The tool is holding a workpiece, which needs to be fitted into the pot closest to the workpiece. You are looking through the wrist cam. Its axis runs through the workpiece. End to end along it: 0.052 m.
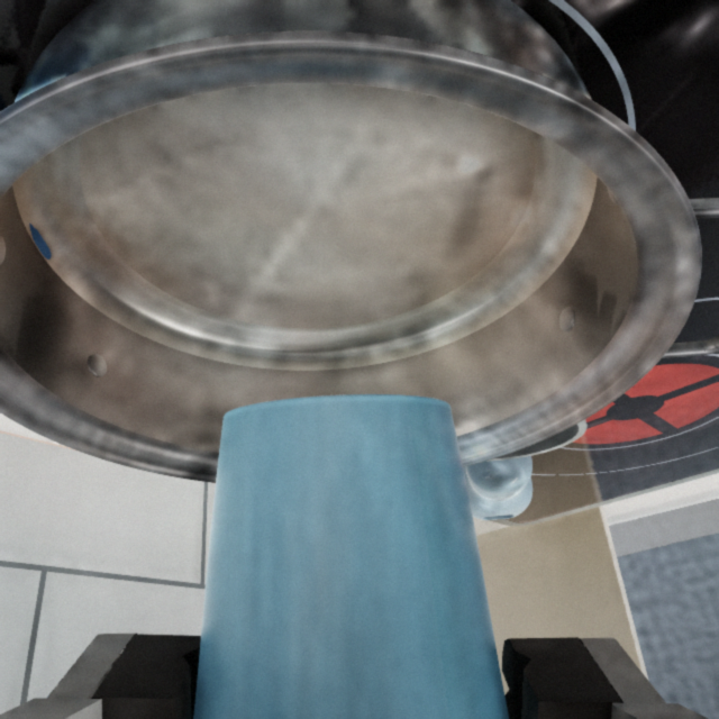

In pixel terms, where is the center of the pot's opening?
(309, 362)
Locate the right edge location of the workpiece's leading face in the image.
(449, 407)
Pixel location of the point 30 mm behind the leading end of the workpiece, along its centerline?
(347, 638)
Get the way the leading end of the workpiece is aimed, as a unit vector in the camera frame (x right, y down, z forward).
[-0.05, -0.98, 0.21]
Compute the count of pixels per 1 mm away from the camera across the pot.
3.6
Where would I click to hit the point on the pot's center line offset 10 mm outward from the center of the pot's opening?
(311, 427)
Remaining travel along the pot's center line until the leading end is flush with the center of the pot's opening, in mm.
6.0 mm
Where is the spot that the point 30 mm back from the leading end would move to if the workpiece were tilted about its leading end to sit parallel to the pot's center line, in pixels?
(348, 641)
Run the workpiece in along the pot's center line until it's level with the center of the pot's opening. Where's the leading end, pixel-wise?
(335, 375)
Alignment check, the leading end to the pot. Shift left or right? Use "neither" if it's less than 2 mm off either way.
Left
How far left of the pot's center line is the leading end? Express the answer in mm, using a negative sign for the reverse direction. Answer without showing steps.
-3.7
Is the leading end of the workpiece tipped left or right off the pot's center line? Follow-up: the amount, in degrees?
0 degrees
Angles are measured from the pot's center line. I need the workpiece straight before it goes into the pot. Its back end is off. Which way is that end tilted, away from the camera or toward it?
Away from the camera.
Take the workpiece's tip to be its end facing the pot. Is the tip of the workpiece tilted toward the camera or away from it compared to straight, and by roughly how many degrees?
Toward the camera, 18°
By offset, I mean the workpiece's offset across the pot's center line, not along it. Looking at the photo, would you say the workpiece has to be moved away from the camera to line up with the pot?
No
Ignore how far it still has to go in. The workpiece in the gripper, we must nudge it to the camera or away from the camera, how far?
To the camera, 4.1 mm.
